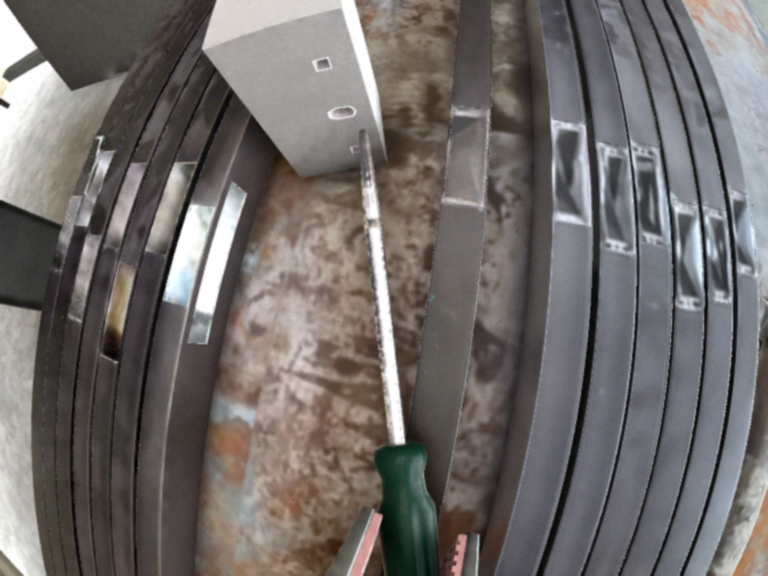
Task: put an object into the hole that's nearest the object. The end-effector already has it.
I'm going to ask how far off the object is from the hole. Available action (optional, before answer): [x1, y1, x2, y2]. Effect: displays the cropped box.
[300, 60, 410, 170]
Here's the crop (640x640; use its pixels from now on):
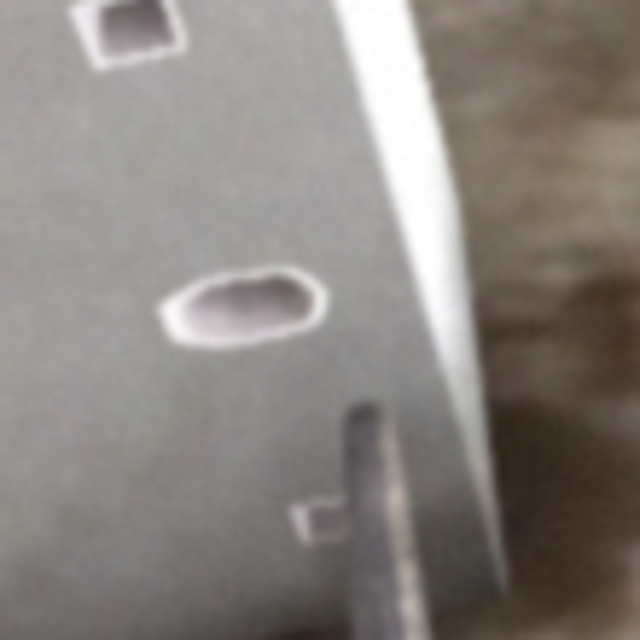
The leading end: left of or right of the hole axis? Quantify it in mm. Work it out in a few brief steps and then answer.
Leading end at [366, 405], hole at [245, 308]
Gap along the axis ≈ 8.5 mm
Pushed straight in, it lands at [358, 316]
Its miss has a component of 111.5 px right
Scale that way ≈ 13.41 px/mm
Offset = 111.5 / 13.41 = 8.3 mm
Final answer: Right, 8.3 mm
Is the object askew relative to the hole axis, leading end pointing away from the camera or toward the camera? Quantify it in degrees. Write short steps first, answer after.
If it were straight, the object would be seen about 54° from end-on
It's seen about 53° from end-on
Its back end leans 54 - 53 = 1° toward the camera, so its leading end points away from the camera
Final answer: Away, 1°
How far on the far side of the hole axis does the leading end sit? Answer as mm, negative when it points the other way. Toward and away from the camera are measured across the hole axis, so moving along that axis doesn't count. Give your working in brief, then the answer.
Leading end at [366, 405], hole at [245, 308]
Gap along the axis ≈ 8.5 mm
Pushed straight in, it lands at [358, 316]
Its miss has a component of 17.6 px away from the camera
Scale that way ≈ 8.01 px/mm
Offset = 17.6 / 8.01 = 2.2 mm
Final answer: 2.2
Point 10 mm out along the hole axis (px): [252, 413]
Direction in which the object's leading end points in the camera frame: [-0.11, -0.97, 0.22]
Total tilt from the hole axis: 2°
